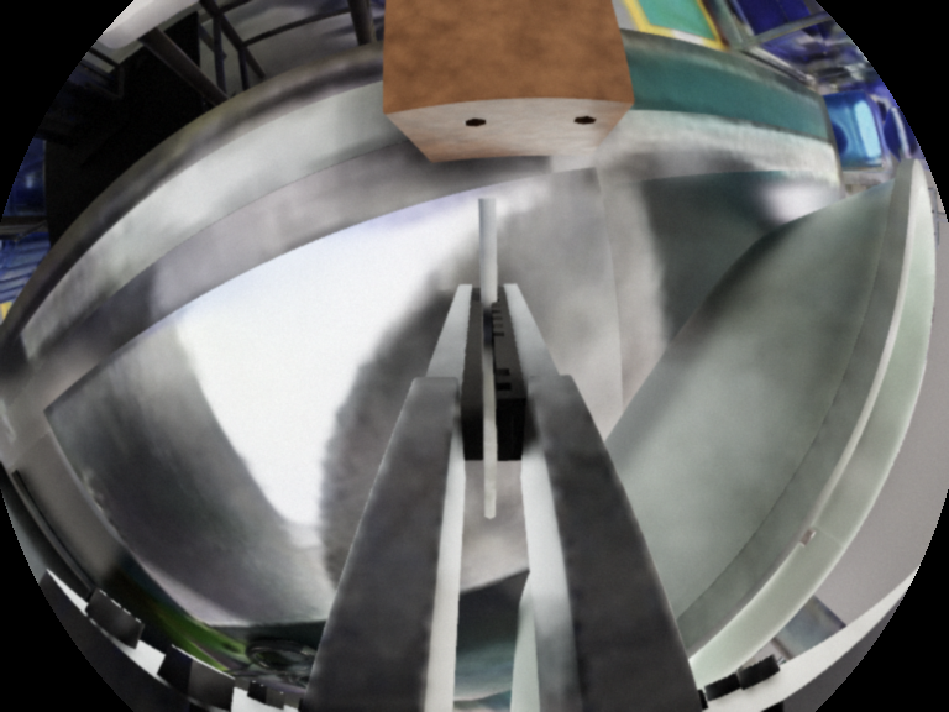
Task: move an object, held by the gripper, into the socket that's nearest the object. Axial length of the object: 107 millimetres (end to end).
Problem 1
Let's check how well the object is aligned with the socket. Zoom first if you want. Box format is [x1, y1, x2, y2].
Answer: [300, 80, 580, 360]
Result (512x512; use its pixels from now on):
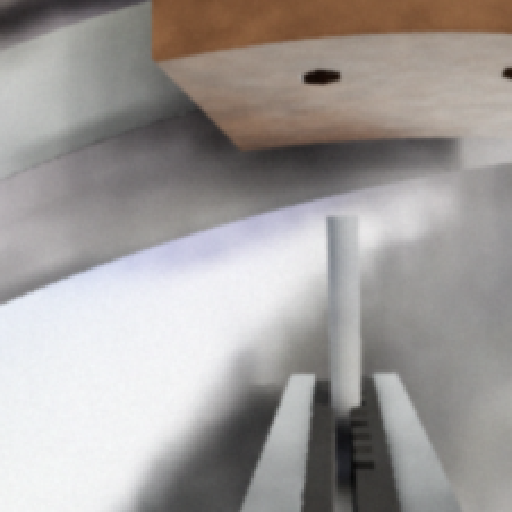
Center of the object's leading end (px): [342, 216]
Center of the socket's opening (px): [320, 77]
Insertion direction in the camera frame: [-0.06, -0.96, -0.29]
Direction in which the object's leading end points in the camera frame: [-0.03, -0.89, -0.45]
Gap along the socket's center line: 18.2 mm
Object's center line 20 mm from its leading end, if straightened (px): [351, 374]
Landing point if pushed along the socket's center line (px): [333, 82]
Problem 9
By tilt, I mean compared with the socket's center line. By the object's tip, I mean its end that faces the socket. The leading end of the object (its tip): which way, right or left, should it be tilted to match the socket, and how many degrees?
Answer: Left, 2°
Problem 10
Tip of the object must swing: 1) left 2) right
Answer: 1
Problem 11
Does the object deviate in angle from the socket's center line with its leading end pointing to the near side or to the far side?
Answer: Near side
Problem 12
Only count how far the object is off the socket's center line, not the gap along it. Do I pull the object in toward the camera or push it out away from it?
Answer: Pull it in toward the camera, 1.9 mm.
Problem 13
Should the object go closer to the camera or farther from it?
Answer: Closer
